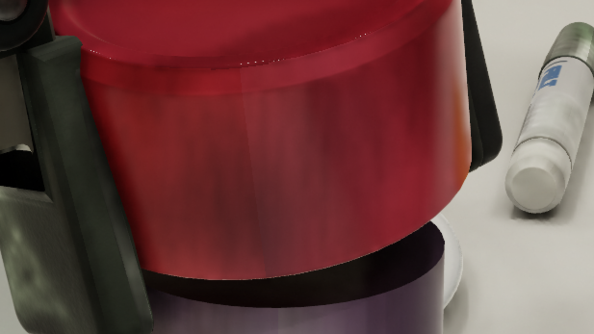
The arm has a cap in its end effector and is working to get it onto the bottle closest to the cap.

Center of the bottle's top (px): (278, 242)
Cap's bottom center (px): (269, 169)
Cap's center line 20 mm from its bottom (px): (251, 24)
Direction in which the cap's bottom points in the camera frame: [0.09, 0.86, 0.50]
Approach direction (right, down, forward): [0.00, 0.94, 0.35]
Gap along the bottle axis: 9.8 mm
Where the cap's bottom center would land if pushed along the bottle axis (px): (271, 242)
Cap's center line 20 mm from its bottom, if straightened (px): (267, 14)

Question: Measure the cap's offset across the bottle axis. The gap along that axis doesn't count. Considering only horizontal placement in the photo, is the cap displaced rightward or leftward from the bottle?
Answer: It's displaced leftward.

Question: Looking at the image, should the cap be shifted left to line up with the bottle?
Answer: No

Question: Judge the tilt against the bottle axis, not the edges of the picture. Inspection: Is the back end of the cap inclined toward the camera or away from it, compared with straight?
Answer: The back end is inclined 10° toward the camera.

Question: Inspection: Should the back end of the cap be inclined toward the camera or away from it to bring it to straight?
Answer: The back end should be inclined 10° away from the camera.
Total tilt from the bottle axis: 11°
